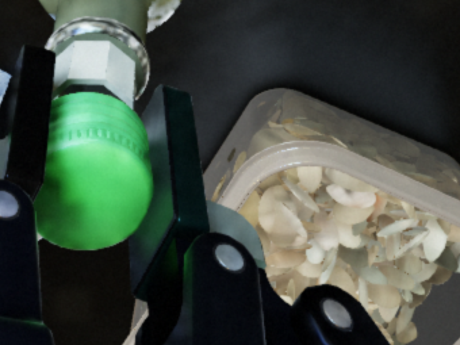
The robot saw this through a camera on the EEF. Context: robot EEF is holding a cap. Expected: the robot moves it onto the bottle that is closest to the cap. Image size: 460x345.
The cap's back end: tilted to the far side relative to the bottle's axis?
no
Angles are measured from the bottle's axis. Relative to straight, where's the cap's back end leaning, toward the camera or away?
It's leaning toward the camera.
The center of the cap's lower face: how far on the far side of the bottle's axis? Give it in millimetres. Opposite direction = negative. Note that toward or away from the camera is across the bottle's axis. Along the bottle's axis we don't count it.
-0.1
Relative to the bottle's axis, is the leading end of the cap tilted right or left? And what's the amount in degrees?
6.9° left
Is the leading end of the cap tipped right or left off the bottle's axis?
left
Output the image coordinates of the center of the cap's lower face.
[84, 142]
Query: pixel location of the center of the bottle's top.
[88, 116]
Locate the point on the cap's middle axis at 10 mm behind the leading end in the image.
[86, 174]
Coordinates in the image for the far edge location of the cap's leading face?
[78, 193]
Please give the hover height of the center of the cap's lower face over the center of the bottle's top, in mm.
8.3
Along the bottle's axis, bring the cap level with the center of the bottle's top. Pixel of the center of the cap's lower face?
[88, 115]
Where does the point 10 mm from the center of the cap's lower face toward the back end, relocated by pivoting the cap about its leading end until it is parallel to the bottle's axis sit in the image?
[79, 177]
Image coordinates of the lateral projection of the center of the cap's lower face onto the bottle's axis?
[84, 142]
